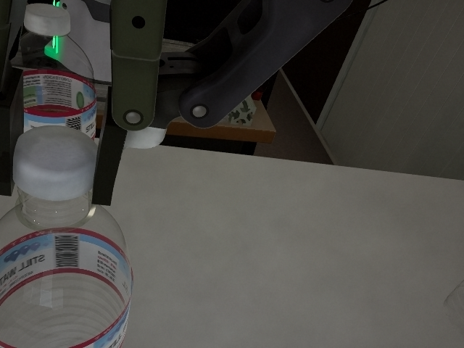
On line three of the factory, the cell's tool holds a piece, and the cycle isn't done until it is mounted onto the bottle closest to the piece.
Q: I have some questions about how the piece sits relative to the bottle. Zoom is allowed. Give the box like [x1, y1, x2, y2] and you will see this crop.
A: [0, 120, 140, 260]
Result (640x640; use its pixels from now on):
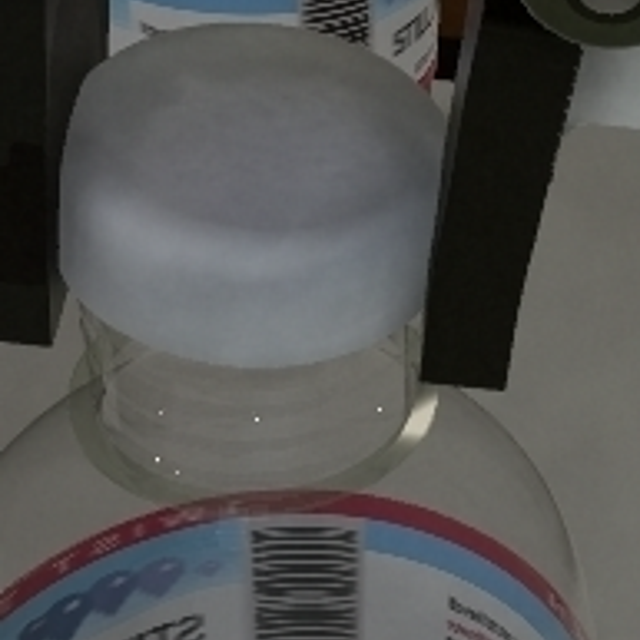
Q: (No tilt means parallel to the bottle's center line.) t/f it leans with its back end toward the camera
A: true
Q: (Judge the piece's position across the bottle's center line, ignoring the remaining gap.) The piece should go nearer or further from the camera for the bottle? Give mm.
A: Nearer, 2.2 mm.
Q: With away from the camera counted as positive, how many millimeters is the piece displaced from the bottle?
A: 2.2 mm
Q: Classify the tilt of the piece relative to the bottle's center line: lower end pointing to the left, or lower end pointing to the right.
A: Left
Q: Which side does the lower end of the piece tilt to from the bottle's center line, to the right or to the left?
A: Left
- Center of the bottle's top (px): (257, 293)
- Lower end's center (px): (259, 238)
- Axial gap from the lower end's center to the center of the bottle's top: 3.8 mm
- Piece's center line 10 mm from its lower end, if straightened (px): (256, 136)
